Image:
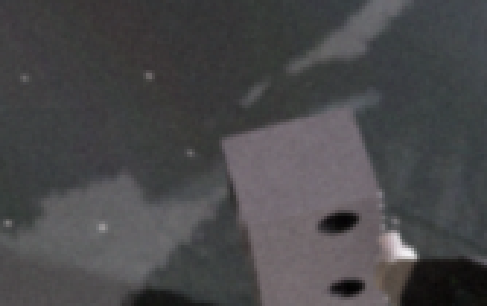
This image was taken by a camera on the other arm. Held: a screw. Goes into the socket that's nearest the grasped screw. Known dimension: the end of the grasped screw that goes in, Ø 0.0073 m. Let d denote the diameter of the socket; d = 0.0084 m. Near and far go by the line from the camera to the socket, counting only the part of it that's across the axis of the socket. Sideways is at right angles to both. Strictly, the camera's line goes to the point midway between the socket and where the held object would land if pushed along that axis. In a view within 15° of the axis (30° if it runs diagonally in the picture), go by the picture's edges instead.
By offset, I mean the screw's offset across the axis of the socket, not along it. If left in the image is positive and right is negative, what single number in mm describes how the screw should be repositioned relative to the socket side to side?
+8 mm
